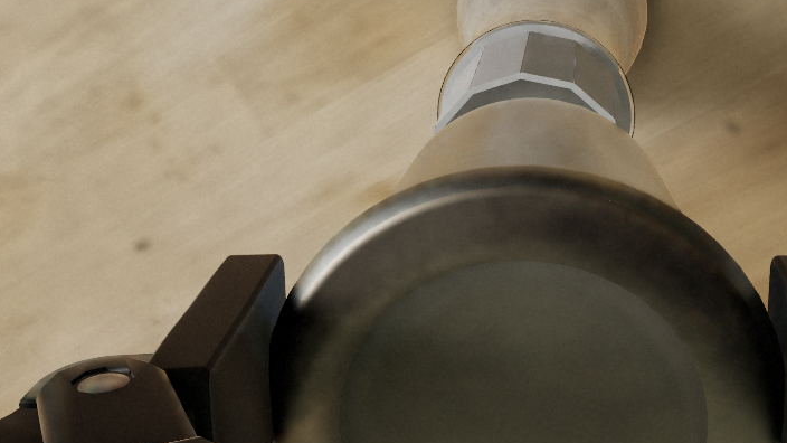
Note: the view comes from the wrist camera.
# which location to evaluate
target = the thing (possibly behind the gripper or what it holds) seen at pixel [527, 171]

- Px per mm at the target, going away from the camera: 4.5
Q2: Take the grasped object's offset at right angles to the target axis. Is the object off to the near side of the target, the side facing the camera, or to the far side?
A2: near
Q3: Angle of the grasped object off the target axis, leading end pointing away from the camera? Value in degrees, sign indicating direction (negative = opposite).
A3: -1
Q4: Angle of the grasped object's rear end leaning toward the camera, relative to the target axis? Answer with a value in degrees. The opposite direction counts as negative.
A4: -1
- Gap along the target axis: 4.23 cm
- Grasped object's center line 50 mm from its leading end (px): [525, 375]
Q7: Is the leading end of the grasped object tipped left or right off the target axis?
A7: Left
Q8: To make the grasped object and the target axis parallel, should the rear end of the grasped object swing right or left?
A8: Left
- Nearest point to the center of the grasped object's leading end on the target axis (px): [516, 250]
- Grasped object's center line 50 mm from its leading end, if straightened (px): [515, 370]
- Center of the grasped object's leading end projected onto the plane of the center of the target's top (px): [541, 154]
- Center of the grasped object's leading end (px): [532, 230]
